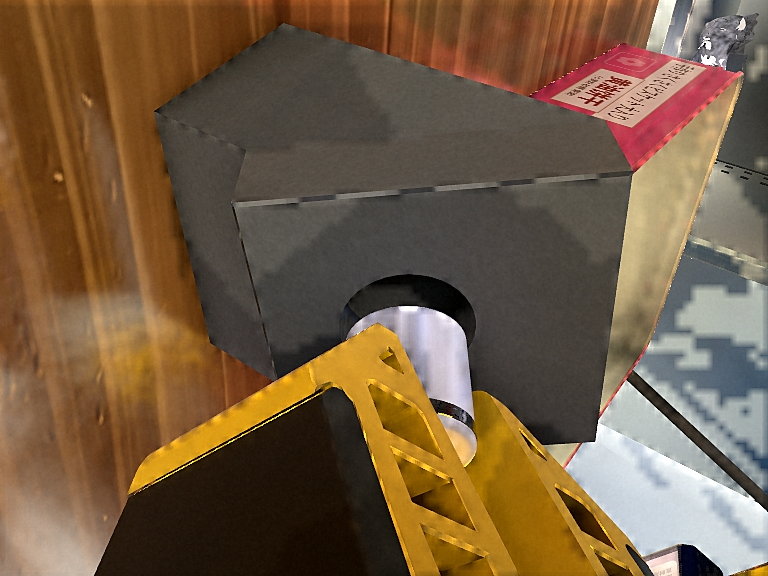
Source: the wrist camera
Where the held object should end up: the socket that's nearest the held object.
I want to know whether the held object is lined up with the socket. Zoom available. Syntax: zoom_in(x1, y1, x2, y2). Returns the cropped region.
zoom_in(270, 190, 500, 420)
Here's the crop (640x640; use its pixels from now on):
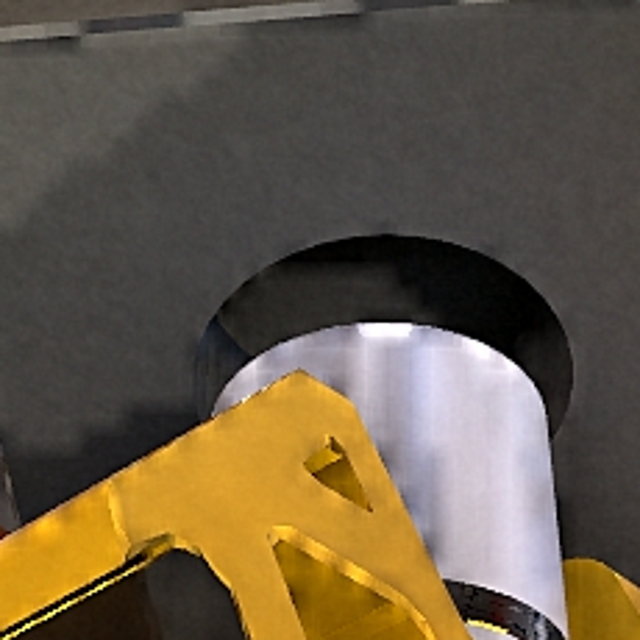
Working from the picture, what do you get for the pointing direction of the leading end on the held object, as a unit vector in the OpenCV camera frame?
[-0.01, -0.76, 0.65]
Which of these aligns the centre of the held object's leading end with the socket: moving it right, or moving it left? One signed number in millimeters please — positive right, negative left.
0.4
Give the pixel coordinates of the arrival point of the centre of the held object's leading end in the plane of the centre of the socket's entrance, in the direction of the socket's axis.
(375,367)
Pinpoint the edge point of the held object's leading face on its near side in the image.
(372,316)
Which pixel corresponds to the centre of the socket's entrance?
(382,385)
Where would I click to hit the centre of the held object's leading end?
(377,421)
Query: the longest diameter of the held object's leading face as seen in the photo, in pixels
334 px
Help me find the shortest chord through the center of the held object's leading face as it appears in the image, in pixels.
197 px
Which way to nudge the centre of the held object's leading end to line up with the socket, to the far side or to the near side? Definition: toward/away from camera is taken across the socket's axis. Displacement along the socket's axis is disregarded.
Far side
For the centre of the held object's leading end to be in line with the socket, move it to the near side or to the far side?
Far side
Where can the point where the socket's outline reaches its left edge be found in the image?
(193,394)
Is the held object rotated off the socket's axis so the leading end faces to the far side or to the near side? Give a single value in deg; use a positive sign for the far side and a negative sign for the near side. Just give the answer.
-11
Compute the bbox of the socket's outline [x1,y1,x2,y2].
[193, 235, 572, 519]
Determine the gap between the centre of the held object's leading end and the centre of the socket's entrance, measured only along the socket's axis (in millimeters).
5.4 mm
